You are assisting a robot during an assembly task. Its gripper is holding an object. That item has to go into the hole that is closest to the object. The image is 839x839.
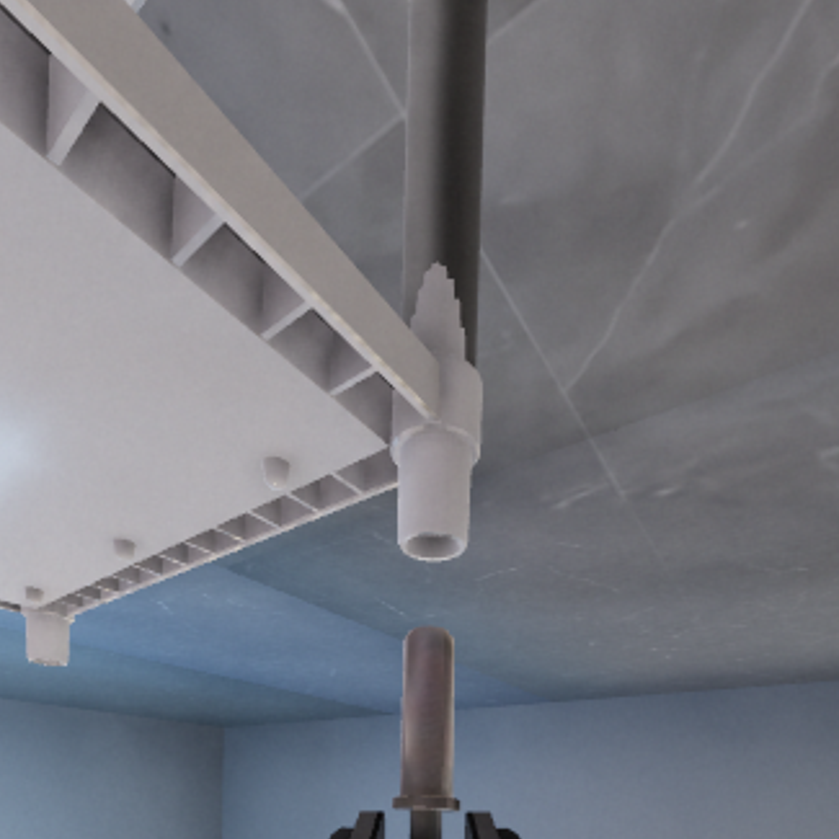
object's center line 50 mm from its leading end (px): (423, 807)
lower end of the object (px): (429, 633)
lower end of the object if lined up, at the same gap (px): (430, 636)
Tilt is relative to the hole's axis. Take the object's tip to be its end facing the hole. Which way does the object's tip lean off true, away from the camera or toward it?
Away
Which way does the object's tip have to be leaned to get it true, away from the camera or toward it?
Toward
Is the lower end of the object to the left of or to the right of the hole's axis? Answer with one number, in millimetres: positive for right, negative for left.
-0.2
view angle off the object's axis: 69 deg
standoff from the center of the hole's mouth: 25.7 mm
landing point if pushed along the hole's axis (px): (431, 542)
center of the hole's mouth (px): (432, 547)
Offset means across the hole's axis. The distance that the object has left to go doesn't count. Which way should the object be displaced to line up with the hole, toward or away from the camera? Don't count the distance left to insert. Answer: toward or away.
away
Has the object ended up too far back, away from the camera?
No
